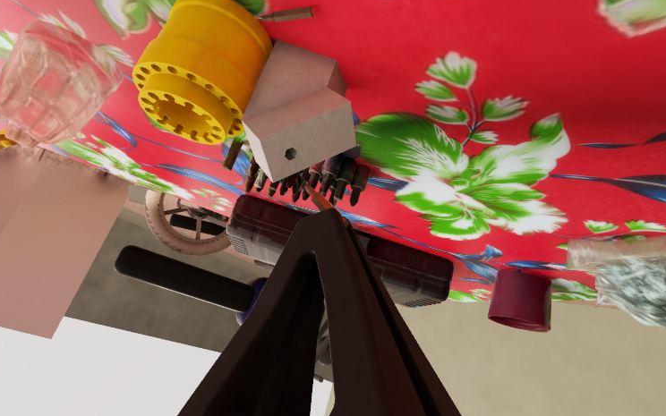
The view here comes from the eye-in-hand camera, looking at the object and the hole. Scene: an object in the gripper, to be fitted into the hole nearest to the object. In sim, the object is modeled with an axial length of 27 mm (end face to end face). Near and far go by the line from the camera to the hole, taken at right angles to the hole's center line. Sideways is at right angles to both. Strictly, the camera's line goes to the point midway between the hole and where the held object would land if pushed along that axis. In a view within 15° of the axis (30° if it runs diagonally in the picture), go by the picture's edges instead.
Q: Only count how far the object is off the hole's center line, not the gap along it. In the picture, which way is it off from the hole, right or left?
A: left
